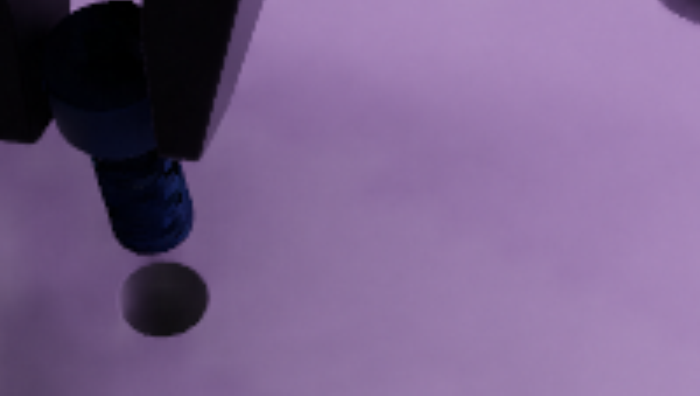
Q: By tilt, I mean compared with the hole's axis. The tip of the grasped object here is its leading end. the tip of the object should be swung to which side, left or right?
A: left

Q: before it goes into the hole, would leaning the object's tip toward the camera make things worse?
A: no

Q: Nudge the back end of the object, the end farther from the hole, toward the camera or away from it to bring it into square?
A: Away from it

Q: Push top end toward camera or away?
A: away
